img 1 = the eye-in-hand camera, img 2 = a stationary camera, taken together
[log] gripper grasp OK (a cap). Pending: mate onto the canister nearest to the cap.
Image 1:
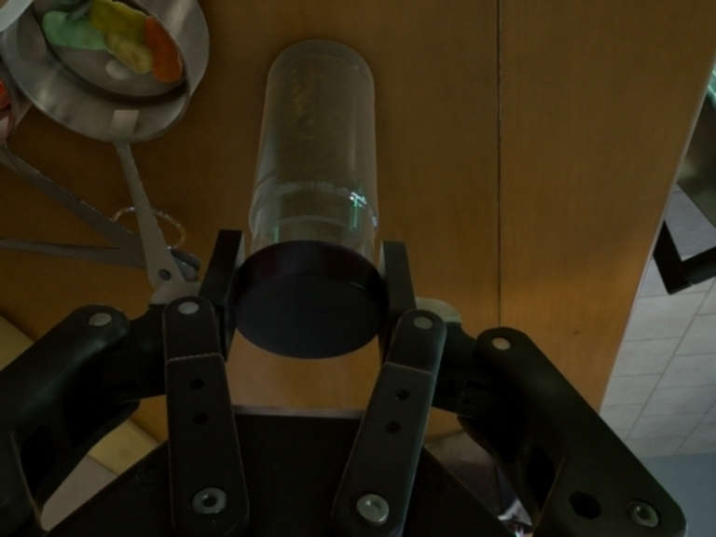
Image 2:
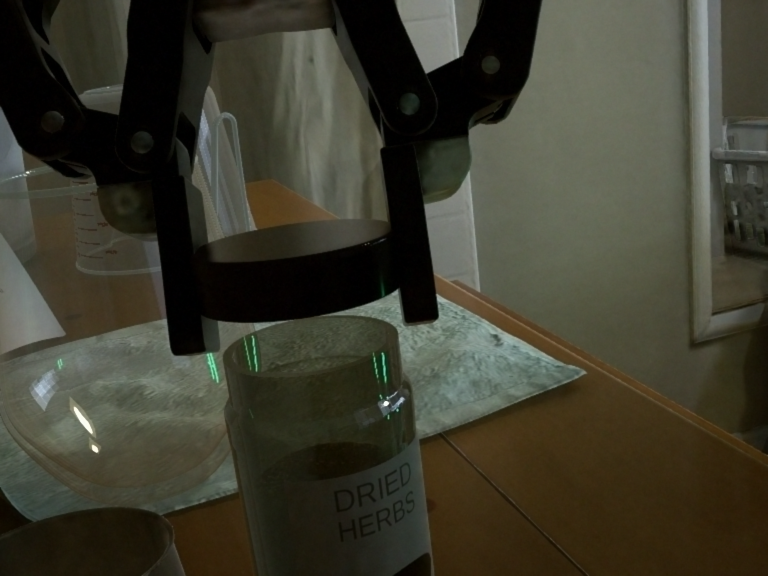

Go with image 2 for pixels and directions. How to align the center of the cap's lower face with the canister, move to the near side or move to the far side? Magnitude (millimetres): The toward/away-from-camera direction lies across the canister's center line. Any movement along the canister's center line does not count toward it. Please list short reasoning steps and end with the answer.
Image 2: leading end at x=301, y=293, canister at x=310, y=343
Image 1: leading end at x=309, y=288, canister at x=312, y=256
Let g be the gap along the axis, d the offset away from image 2's camera, and s the offset to the right in image 2
s ≈ -0.5 mm
In image 2 it looks 10.9 mm out along the axis: 0.95 g + 0.32 d = 10.9
In image 1 it looks 9.6 mm out along the axis: 0.79 g - 0.61 d - 0.04 s = 9.6
Solving: g = 11.7 mm, d = -0.6 mm
Answer: Far side, 0.6 mm
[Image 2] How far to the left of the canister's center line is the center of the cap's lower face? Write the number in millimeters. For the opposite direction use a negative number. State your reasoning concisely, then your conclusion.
Leading end at x=301, y=293, canister at x=310, y=343
Gap along the axis ≈ 11.7 mm
Pushed straight on, it lands at x=308, y=344
Its miss has a component of 2.2 px left
Scale that way ≈ 4.61 px/mm
Offset = 2.2 / 4.61 = 0.5 mm
Answer: 0.5
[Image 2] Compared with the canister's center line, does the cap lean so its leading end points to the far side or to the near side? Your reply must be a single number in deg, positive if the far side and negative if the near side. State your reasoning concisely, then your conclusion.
Leading end at x=301, y=293
10 mm back along its center line: x=294, y=248
If it were straight, that would be at x=294, y=248
The difference has a component of 0.6 px to the far side
At about 1.07 px/mm, that's 0.6 / 1.07 = 0.6 mm
Its back end leans asin(0.6 / 10) = 3° that way, so its leading end points to the near side
Answer: -3
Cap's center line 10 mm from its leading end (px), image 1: x=308, y=315
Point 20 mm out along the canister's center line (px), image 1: x=310, y=310
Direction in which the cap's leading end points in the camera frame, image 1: [0.00, -0.77, 0.63]
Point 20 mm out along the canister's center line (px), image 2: x=298, y=255
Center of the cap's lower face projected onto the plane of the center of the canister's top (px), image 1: x=311, y=257
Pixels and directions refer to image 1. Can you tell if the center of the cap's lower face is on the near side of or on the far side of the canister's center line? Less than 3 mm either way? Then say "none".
none
